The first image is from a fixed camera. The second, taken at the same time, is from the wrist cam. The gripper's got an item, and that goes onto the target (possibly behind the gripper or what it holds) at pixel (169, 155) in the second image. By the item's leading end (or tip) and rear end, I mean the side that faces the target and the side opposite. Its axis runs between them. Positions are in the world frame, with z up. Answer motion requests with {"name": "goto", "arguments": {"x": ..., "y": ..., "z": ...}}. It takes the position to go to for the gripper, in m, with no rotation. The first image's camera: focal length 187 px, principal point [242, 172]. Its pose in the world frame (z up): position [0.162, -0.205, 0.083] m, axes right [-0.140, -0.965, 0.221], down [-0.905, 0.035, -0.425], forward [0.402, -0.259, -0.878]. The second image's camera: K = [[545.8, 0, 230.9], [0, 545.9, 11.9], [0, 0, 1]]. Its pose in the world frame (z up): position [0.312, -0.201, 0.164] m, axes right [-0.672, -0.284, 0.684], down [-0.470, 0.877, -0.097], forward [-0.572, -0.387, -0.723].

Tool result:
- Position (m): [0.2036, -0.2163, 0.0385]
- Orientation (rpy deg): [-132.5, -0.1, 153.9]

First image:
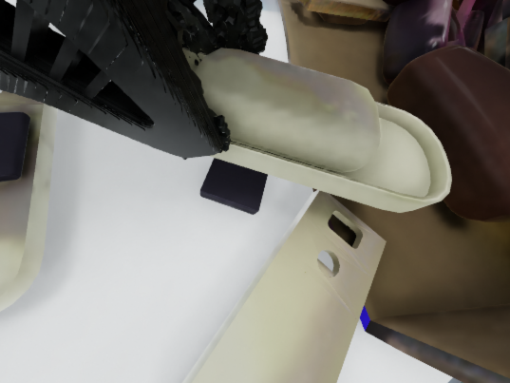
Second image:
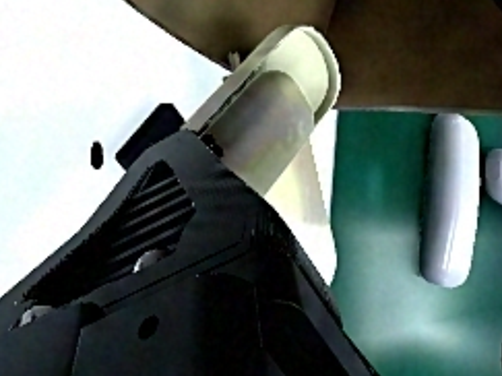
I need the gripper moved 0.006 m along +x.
{"name": "goto", "arguments": {"x": 0.2096, "y": -0.2163, "z": 0.0385}}
